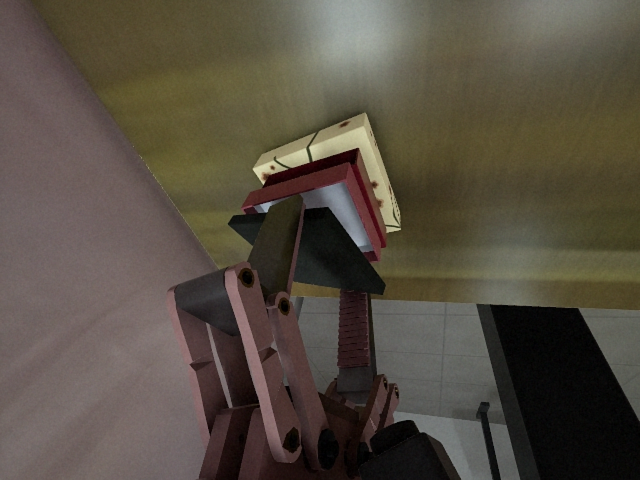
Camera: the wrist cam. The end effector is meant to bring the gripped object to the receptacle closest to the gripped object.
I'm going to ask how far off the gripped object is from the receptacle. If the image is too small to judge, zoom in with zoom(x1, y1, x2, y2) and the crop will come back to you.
zoom(130, 70, 470, 410)
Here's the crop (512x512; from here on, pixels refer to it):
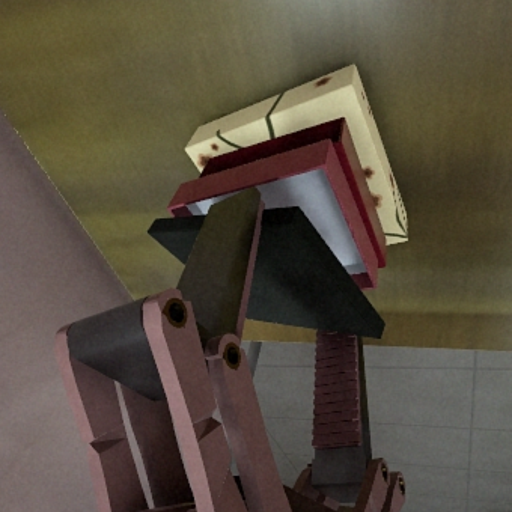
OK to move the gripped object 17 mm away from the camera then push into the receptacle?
No. Tilt the gripped object's tail end 10° right and 16° toward the camera, pivoting on its leading end. Twist it 5° clockwise, as seen from its tail end. Then make that move, and guide it straight in.
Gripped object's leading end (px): (269, 270)
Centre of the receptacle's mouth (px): (275, 249)
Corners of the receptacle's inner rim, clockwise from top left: (169, 209), (323, 167), (374, 287), (243, 305)
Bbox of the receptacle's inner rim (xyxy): [169, 167, 374, 305]
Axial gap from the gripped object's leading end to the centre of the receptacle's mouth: 29 mm
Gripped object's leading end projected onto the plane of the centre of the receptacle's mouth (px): (281, 226)
